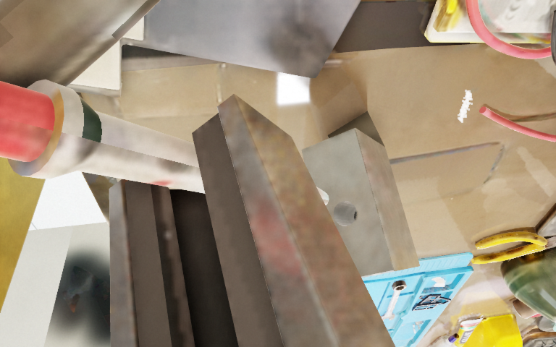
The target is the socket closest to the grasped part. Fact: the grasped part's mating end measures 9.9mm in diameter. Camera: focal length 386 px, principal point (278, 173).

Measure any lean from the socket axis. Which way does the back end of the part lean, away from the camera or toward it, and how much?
Toward the camera, 4.4 degrees.

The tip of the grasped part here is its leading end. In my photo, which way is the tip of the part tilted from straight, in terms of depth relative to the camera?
Away from the camera

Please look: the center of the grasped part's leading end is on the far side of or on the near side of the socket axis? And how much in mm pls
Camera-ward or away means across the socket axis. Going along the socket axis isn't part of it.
1.7 mm to the near side

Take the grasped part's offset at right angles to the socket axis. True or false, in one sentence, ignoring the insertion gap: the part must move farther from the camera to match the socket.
True, it must move farther from the camera.

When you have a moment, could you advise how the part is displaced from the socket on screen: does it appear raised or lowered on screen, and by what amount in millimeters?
Raised, 4.0 mm

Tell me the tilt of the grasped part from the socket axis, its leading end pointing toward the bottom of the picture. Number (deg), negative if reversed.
0.8
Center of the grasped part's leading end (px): (321, 199)
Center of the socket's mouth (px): (344, 213)
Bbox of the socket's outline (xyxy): [333, 200, 356, 226]
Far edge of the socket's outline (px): (333, 211)
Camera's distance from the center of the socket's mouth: 17.2 cm
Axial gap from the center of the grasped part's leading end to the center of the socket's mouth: 27.6 mm
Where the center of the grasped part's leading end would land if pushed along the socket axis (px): (350, 205)
